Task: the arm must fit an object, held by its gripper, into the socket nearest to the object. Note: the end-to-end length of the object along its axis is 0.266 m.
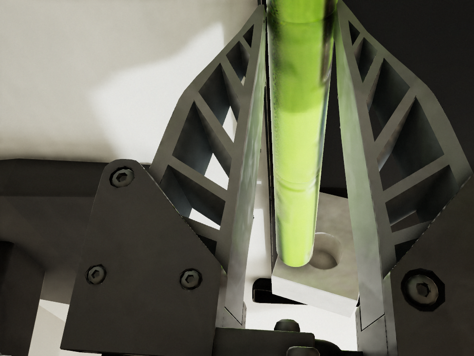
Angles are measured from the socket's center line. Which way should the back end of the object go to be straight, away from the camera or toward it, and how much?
Toward the camera, 4 degrees.
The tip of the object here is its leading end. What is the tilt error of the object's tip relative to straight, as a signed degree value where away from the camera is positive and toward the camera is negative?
-4°
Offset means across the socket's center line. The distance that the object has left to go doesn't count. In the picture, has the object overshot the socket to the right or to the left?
It has overshot to the left.
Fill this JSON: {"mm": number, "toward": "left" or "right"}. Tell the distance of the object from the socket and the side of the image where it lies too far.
{"mm": 13.9, "toward": "left"}
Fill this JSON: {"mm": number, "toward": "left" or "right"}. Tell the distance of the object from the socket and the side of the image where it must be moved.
{"mm": 13.9, "toward": "right"}
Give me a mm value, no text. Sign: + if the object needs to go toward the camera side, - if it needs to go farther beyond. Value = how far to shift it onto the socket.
-4.8
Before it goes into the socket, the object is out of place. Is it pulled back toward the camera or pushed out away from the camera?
Pulled back
